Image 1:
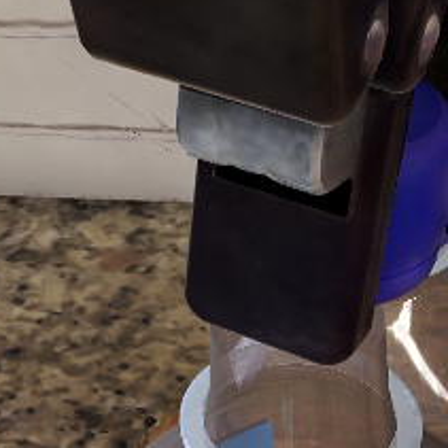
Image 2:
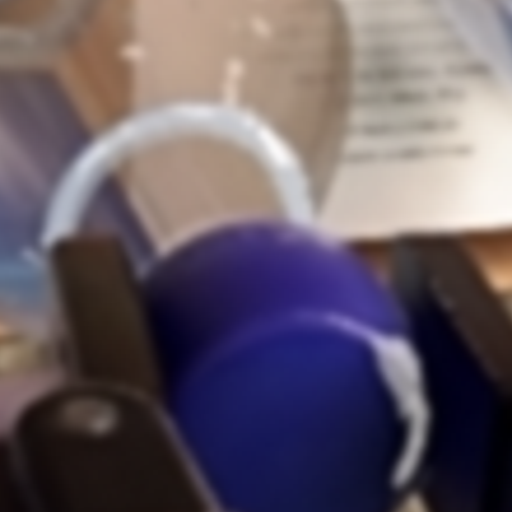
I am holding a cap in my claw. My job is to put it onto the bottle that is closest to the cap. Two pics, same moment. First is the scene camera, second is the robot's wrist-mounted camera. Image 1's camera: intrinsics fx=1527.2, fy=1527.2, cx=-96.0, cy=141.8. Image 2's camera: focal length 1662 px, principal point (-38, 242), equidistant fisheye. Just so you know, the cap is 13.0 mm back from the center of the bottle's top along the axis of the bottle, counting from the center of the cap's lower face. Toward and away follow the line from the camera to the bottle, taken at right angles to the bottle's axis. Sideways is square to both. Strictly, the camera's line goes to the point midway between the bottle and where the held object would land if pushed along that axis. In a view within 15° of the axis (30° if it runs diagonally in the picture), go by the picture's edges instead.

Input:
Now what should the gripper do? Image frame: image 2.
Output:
Tilt the cap's back end 3° right and 8° away from the camera, pivoting on its leading end. Shift the cap 2.9 mm away from the camera. Then guide it straight on.
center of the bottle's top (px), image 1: (295, 319)
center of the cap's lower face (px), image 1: (316, 243)
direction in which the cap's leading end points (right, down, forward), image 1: [0.02, 0.86, 0.52]
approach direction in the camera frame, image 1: [0.16, 0.82, 0.55]
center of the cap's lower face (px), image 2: (250, 348)
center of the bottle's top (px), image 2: (224, 308)
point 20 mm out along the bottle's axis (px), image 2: (281, 403)
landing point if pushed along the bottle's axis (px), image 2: (214, 288)
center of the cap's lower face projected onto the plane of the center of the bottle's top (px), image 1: (317, 319)
